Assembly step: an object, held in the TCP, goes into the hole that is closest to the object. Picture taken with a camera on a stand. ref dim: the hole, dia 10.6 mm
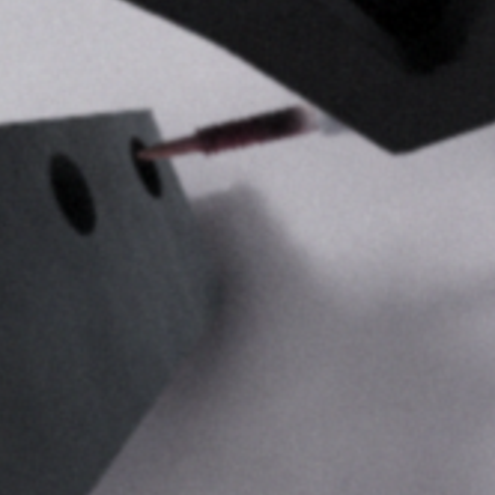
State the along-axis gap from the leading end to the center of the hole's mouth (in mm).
7.1
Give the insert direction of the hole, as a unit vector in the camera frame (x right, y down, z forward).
[-0.90, 0.36, 0.24]
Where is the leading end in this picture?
(136, 156)
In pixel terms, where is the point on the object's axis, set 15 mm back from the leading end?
(255, 130)
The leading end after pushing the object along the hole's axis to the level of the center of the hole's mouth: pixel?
(86, 176)
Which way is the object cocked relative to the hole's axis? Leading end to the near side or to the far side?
near side
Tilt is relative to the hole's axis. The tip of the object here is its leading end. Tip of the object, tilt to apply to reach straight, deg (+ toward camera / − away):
-8°
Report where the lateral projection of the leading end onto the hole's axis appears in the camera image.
(126, 172)
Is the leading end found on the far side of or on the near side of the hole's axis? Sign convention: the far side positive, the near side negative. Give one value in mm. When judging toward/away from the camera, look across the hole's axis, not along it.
6.1
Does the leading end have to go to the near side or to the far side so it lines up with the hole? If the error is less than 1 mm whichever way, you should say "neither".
near side
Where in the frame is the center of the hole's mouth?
(73, 193)
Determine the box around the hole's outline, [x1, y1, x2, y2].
[49, 152, 95, 236]
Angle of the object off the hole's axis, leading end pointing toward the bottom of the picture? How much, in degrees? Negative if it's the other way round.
-10
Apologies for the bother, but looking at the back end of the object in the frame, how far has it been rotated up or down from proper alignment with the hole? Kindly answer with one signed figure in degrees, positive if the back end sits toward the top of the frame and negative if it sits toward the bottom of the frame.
-10°
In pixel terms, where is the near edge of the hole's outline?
(56, 201)
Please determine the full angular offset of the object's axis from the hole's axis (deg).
13
